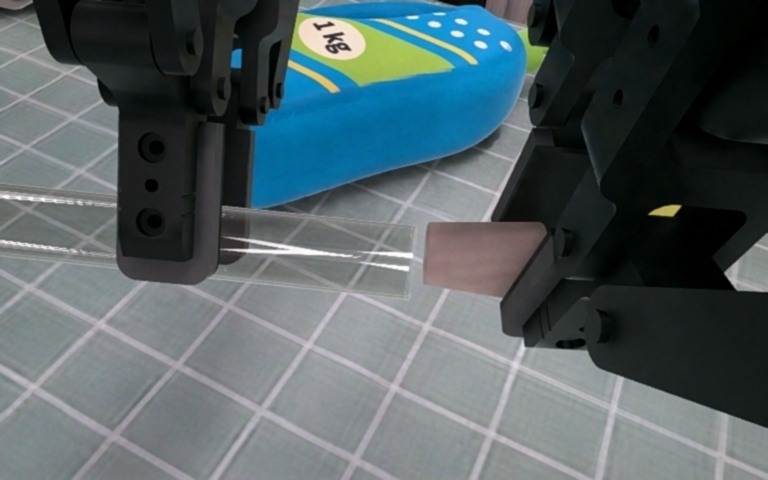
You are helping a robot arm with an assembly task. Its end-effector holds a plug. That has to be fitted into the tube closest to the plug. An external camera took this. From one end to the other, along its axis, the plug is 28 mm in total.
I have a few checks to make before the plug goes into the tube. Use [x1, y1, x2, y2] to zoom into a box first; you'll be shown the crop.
[390, 170, 560, 340]
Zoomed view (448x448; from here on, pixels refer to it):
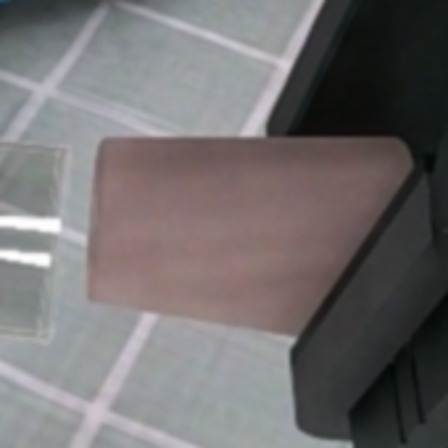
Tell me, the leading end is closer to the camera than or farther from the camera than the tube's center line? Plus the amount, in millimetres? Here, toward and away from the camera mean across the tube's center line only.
Hard to tell from this view: probably between 26.0 mm closer and 3.0 mm farther. A closer look or another angle would help.
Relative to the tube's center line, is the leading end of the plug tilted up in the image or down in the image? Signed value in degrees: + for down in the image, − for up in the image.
+1
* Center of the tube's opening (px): [60, 244]
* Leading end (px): [92, 219]
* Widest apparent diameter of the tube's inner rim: 173 px
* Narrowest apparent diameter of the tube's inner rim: 6 px
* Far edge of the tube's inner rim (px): [57, 243]
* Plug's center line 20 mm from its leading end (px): [309, 237]
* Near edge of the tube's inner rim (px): [63, 245]
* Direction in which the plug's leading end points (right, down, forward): [-1.00, -0.08, 0.03]
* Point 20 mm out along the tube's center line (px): [266, 266]
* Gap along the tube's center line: 2.5 mm
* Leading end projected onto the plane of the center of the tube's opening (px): [66, 216]
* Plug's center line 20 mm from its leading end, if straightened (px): [308, 242]
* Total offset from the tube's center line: 7.5 mm
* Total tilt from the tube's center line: 1 deg
